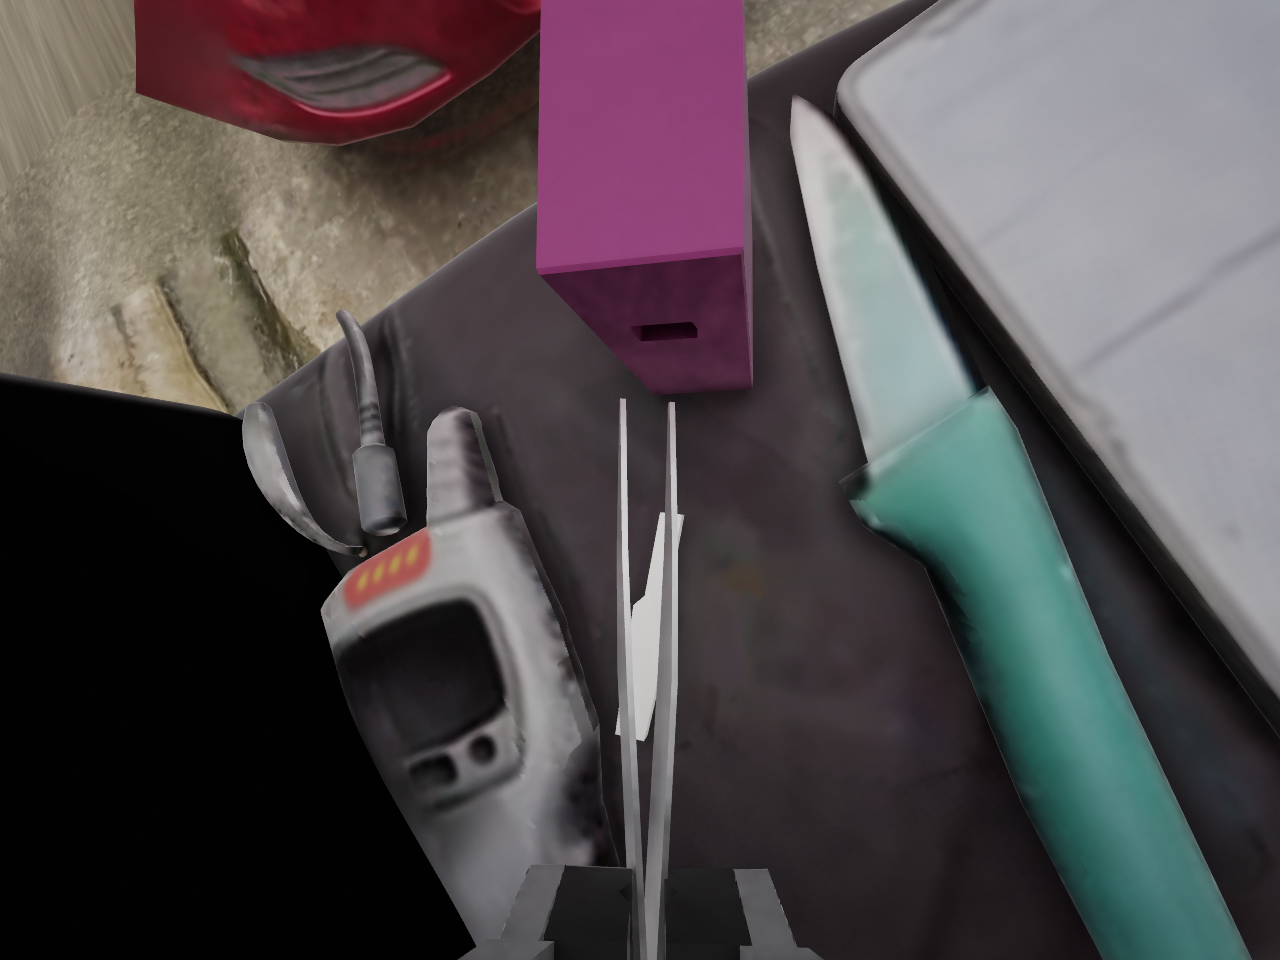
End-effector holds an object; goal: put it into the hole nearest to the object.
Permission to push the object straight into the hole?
No. Swing the object's back end 6° to the far side, pivoting on its leading end. Twist it 25° counterclockwise, as seen from its back end. Move the object 3 mm right and 2 mm to the near side. Then push it straight in.
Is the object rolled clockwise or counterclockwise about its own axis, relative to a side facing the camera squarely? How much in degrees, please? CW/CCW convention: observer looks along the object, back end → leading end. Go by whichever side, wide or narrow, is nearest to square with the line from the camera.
12° clockwise
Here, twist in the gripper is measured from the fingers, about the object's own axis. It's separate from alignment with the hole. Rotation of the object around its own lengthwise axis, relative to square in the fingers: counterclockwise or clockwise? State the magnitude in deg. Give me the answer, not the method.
13° clockwise
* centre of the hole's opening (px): [665, 332]
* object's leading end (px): [647, 401]
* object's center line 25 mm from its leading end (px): [647, 559]
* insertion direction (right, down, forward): [0.01, -1.00, 0.05]
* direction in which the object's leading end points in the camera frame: [0.00, -0.99, 0.16]
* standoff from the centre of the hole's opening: 11 mm
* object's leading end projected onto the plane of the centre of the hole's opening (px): [647, 336]
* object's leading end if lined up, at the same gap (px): [665, 398]
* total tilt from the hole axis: 6°
